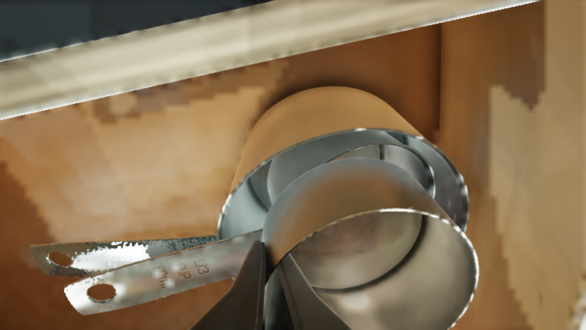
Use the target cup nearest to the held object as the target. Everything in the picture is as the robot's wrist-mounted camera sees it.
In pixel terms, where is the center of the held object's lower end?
[346, 230]
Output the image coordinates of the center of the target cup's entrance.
[345, 234]
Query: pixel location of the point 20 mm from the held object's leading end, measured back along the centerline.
[363, 274]
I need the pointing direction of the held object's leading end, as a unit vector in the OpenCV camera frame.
[-0.11, -0.45, 0.89]
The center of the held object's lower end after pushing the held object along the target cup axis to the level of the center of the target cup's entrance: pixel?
[342, 218]
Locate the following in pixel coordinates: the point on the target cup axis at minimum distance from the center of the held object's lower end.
[349, 247]
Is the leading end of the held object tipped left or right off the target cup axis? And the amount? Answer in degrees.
1° left
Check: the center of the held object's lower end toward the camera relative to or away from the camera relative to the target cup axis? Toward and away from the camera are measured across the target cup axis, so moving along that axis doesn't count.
toward
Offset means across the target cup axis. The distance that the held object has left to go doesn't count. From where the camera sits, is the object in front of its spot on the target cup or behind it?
in front
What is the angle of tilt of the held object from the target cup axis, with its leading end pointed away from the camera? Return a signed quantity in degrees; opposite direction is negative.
4
